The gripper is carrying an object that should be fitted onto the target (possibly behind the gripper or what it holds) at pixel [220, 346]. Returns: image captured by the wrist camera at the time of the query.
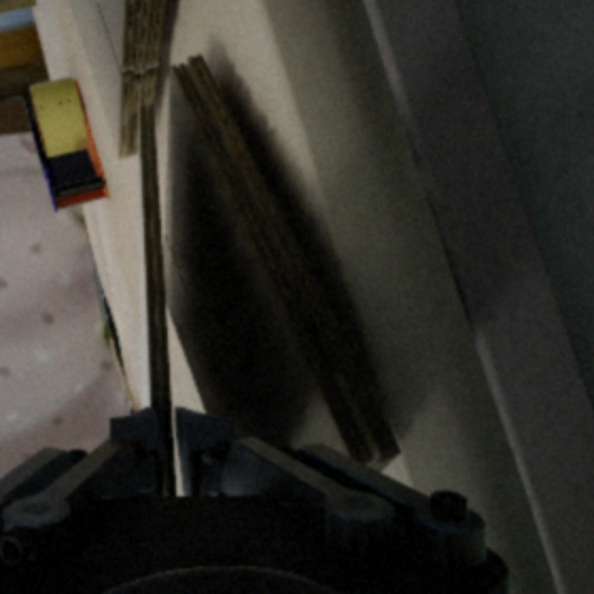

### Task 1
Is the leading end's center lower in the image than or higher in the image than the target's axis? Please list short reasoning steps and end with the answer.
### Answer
Leading end at (159,404), target at (220,346)
Gap along the axis ≈ 37.1 mm
Pushed straight on, it lands at (235,382)
Its miss has a component of 39.0 px toward the bottom of the picture
Scale that way ≈ 2.17 px/mm
Offset = 39.0 / 2.17 = 18.0 mm
=> lower
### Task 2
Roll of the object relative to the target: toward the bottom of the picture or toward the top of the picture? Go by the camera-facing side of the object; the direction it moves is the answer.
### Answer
up
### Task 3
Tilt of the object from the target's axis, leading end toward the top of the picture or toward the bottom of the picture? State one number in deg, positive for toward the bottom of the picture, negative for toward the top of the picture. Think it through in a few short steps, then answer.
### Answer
Leading end at (159,404)
10 mm back along its center line: (137,404)
If it were straight, that would be at (138,410)
The difference has a component of 5.6 px toward the top of the picture
At about 2.26 px/mm, that's 5.6 / 2.26 = 2.5 mm
Its back end leans asin(2.5 / 10) = 14° that way, so its leading end points toward the bottom of the picture
=> 14
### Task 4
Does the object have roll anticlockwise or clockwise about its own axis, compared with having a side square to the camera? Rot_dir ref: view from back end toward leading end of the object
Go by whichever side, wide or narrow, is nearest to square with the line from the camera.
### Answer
anticlockwise
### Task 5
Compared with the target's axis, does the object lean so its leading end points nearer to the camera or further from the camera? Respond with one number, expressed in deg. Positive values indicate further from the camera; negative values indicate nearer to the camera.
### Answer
-5
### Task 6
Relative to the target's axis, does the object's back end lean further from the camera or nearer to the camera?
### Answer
further
